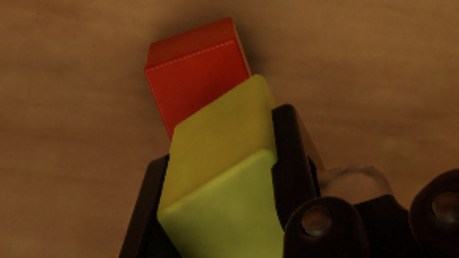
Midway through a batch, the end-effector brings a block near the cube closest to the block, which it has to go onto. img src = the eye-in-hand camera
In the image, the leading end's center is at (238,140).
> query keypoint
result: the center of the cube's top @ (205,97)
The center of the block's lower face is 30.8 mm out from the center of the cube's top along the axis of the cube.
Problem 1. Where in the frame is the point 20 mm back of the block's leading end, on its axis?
(239,190)
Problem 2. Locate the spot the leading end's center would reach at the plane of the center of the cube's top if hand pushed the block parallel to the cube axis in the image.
(229,94)
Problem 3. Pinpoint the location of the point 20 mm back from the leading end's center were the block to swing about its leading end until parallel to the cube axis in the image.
(247,184)
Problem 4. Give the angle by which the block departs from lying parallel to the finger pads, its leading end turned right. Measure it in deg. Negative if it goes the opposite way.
0
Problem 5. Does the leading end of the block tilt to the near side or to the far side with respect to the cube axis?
Near side
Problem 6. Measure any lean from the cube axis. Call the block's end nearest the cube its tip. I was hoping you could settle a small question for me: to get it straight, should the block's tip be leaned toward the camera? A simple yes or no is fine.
No
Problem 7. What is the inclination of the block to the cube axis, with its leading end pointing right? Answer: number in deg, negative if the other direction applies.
6
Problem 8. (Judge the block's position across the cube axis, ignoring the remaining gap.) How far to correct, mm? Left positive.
8.4 mm
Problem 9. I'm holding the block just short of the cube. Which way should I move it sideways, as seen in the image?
Left.
